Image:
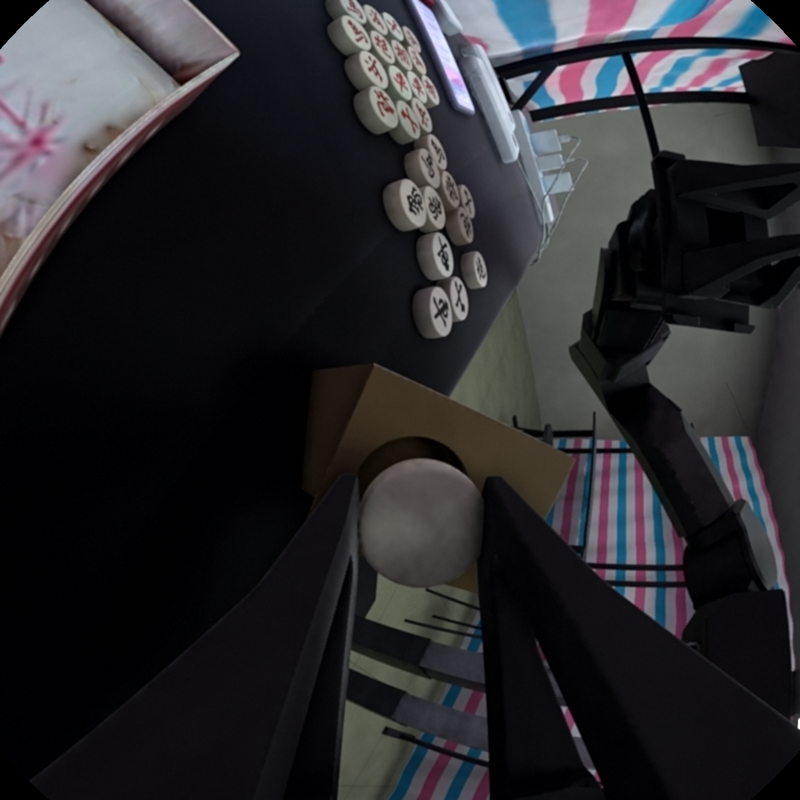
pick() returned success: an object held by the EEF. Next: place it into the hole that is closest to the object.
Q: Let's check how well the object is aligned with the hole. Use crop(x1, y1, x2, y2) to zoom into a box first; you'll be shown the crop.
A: crop(340, 380, 560, 600)
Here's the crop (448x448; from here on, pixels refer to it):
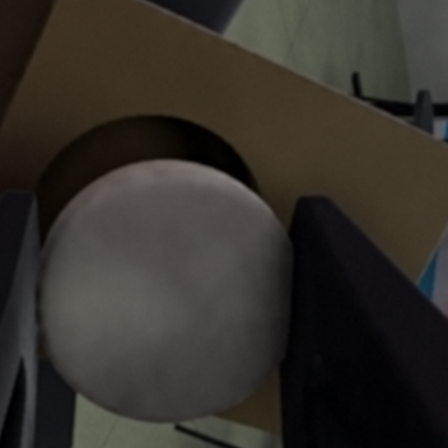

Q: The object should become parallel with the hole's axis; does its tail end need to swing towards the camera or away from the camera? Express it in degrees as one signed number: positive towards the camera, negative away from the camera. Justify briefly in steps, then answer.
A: If it were straight, the object would be seen about 25° from end-on
It's seen about 15° from end-on
Its tail end leans 25 - 15 = 10° towards the camera, so its leading end points away from the camera
So: -10

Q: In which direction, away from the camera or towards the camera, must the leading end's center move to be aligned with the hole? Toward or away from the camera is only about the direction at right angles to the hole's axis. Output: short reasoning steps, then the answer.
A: Leading end at (162, 277), hole at (146, 231)
Gap along the axis ≈ 4.5 mm
Pushed straight in, it lands at (158, 261)
Its miss has a component of 32.2 px away from the camera
Scale that way ≈ 8.0 px/mm
Offset = 32.2 / 8.0 = 4.0 mm
So: towards
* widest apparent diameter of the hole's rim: 239 px
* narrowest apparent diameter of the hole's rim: 220 px
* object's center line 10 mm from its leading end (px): (169, 303)
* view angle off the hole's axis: 21°
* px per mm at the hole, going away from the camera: 8.1
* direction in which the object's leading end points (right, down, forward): [-0.01, 0.07, 1.00]
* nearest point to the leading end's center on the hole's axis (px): (151, 246)
